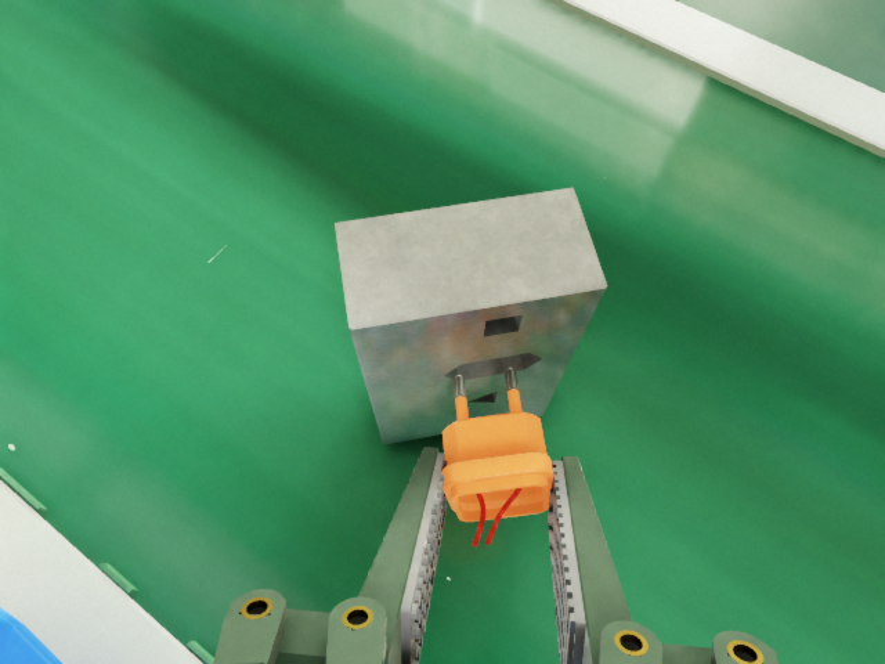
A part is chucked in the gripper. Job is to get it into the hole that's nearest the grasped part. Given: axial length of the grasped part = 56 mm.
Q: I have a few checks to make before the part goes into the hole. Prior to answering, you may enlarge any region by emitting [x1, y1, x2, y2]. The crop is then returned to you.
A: [330, 310, 590, 570]
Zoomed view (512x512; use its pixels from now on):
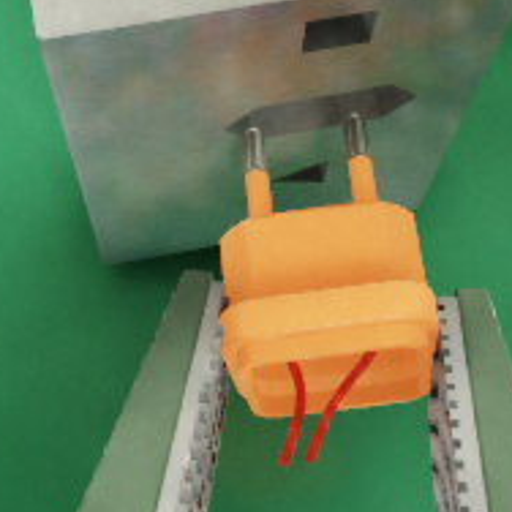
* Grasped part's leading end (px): (301, 122)
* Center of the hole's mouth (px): (321, 113)
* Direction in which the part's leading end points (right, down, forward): [-0.08, -0.83, 0.55]
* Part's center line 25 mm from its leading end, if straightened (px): (333, 261)
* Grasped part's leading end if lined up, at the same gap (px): (323, 124)
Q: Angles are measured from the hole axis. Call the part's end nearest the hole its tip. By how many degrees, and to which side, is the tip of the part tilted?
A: 5° to the right
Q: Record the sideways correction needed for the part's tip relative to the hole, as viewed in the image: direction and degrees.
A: Left, 5°
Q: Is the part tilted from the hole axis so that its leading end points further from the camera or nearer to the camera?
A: Further
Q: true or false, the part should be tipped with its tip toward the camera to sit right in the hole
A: true
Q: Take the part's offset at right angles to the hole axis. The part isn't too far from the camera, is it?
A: No, it isn't.
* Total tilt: 10°
